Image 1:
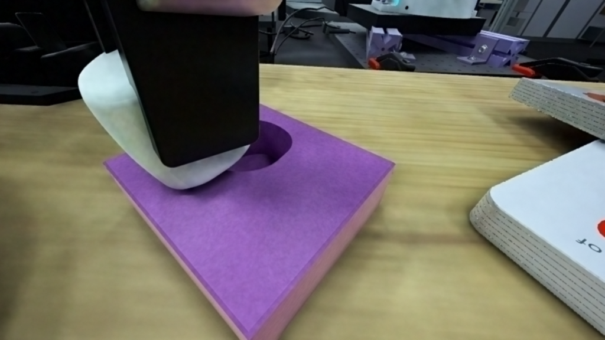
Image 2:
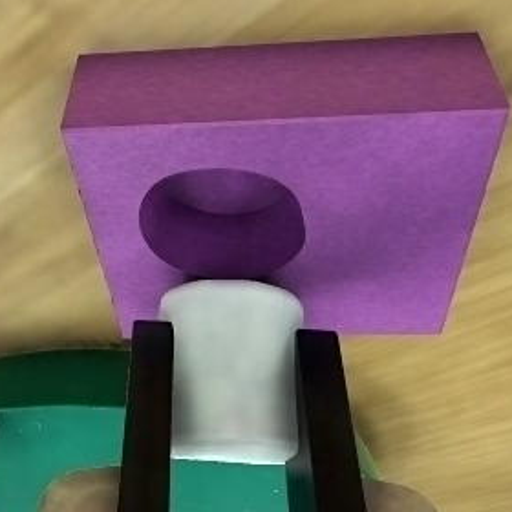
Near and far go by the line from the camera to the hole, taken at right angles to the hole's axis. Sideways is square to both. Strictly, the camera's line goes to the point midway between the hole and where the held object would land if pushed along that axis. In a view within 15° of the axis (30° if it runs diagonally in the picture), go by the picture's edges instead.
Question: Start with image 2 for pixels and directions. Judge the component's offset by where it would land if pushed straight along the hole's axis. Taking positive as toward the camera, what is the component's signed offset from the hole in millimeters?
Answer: -15.6 mm
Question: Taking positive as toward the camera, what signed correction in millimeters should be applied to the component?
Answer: +15.6 mm
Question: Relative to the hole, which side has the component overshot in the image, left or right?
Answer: Right
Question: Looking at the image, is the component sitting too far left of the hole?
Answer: No
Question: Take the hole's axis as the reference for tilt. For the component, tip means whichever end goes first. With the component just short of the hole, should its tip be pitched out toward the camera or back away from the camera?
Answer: Back away from the camera
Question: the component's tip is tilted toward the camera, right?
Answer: yes
